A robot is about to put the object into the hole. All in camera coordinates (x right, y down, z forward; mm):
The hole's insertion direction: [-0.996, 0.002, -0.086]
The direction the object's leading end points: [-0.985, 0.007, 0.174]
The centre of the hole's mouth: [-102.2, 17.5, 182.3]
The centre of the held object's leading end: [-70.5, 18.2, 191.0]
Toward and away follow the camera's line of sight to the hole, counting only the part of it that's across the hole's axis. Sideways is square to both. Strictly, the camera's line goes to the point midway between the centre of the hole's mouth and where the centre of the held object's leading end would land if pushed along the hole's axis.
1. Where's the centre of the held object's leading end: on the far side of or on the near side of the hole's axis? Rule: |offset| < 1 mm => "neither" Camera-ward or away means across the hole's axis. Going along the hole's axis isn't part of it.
Far side
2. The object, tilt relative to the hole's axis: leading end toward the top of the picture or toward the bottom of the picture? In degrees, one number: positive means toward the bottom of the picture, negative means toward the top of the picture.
-1
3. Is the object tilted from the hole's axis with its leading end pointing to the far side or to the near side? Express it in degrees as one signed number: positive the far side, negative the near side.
15
